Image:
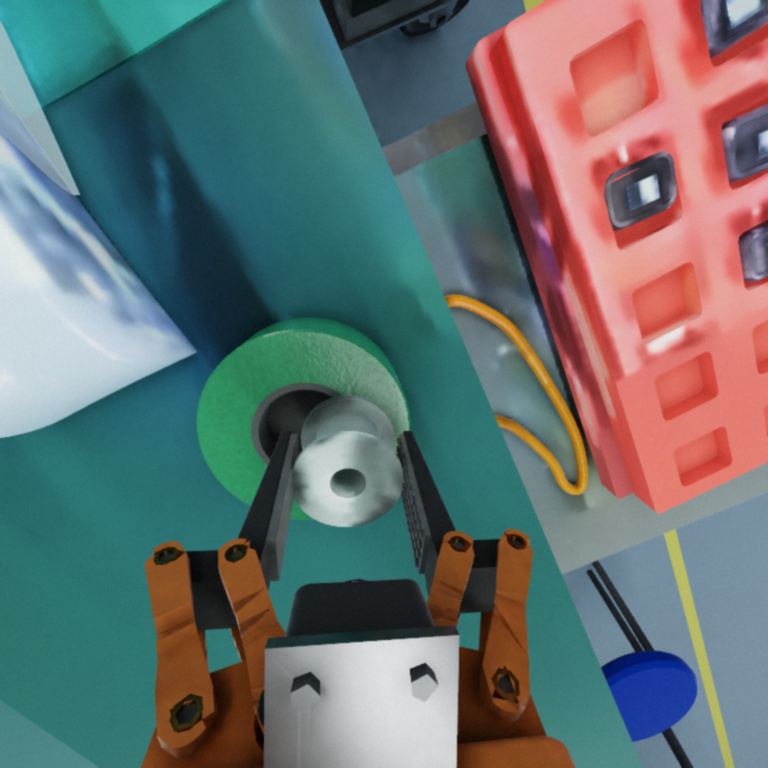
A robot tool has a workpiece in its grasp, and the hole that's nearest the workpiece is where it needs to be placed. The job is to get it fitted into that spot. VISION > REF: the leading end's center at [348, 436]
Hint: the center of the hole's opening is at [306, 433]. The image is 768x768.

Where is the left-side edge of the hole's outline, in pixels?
[258, 429]
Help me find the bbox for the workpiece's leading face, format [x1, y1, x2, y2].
[301, 395, 393, 474]
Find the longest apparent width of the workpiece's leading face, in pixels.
92 px
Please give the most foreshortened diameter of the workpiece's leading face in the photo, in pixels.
79 px
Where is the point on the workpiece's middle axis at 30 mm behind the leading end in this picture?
[348, 470]
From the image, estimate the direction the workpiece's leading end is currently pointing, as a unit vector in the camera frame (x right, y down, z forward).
[-0.09, -0.38, 0.92]
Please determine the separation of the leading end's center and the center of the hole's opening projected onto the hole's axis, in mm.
3 mm
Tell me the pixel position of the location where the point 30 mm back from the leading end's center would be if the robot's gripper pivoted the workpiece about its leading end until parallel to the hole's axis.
[348, 466]
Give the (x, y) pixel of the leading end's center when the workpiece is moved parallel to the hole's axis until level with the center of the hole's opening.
[348, 434]
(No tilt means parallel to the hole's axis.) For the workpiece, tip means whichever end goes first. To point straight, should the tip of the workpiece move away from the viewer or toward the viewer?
away
